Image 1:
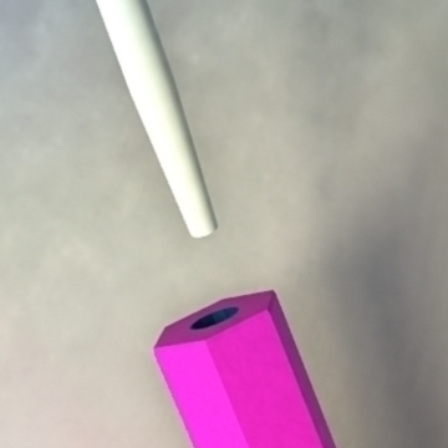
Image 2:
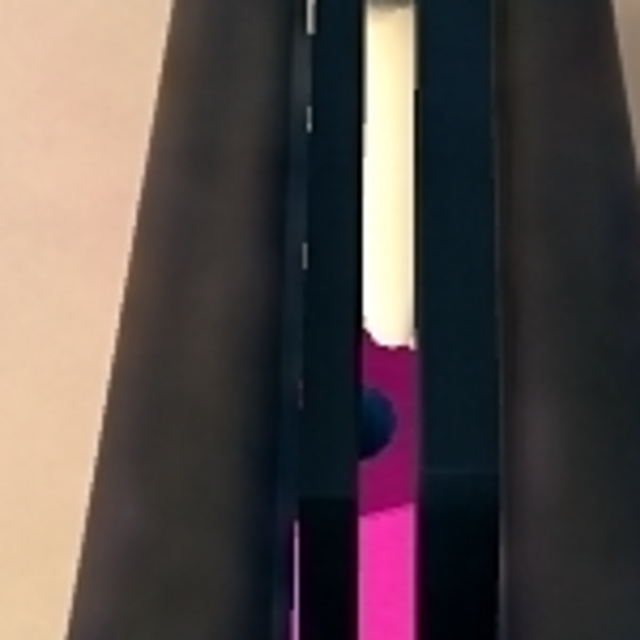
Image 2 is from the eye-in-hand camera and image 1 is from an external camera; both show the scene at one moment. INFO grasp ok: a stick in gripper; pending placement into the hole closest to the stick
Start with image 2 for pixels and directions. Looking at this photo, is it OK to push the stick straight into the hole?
Not yet. Tilt the stick's tail end 15.1° away from the camera, pivoting on its leading end. Move the stick 2.9 mm left and 1.9 mm toward the camera. Then push it straight in.
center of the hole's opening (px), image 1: [214, 318]
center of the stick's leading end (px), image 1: [205, 232]
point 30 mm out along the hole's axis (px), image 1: [111, 66]
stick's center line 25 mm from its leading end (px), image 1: [130, 25]
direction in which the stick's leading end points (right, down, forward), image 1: [0.27, 0.82, 0.50]
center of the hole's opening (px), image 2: [352, 423]
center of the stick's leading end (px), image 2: [392, 324]
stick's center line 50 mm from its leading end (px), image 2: [393, 59]
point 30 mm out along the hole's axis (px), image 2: [339, 173]
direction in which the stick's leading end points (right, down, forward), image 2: [-0.03, 0.41, 0.91]
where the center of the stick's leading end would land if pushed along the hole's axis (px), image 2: [394, 395]
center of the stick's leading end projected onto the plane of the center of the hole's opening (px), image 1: [234, 305]

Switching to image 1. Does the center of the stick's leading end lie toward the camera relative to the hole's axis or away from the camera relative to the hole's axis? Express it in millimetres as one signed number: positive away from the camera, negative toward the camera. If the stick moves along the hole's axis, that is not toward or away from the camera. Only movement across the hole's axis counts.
2.2

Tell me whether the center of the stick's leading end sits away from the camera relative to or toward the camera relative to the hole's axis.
away
